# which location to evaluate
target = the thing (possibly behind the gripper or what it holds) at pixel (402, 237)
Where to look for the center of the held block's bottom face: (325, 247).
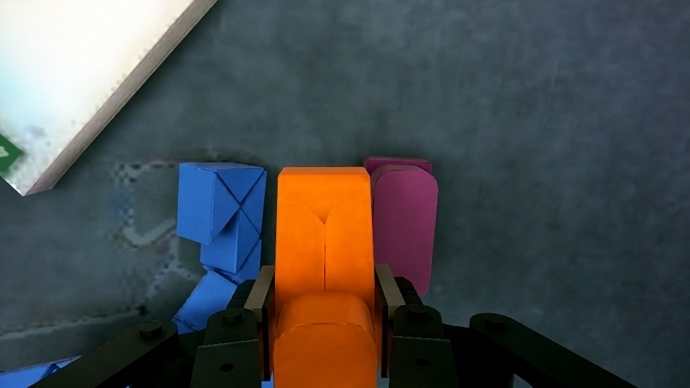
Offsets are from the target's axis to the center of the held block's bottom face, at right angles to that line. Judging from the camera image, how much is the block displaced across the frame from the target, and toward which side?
32 mm toward the left
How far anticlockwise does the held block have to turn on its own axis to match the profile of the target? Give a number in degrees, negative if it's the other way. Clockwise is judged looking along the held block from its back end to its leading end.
-3
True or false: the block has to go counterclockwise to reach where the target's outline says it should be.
False.
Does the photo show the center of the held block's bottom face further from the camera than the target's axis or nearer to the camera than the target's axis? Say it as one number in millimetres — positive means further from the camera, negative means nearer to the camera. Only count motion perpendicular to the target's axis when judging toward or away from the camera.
-14
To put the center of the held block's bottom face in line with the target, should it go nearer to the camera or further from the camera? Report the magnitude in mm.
14 mm further
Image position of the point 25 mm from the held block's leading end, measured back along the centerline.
(324, 271)
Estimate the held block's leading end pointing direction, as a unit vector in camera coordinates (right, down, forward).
[-0.04, -0.19, 0.98]
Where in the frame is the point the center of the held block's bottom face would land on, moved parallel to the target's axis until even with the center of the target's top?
(324, 233)
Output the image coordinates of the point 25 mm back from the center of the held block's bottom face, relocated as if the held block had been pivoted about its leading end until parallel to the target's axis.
(325, 270)
